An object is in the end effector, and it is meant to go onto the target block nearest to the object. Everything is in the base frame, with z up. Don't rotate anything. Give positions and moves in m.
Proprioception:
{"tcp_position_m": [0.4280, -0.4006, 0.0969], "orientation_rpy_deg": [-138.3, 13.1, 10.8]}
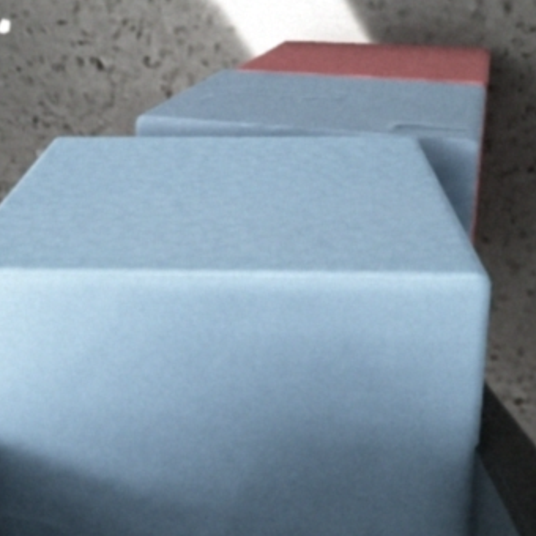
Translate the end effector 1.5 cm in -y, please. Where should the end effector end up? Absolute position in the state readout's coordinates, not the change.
[0.4280, -0.4156, 0.0969]
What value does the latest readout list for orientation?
[-138.3, 13.1, 10.8]
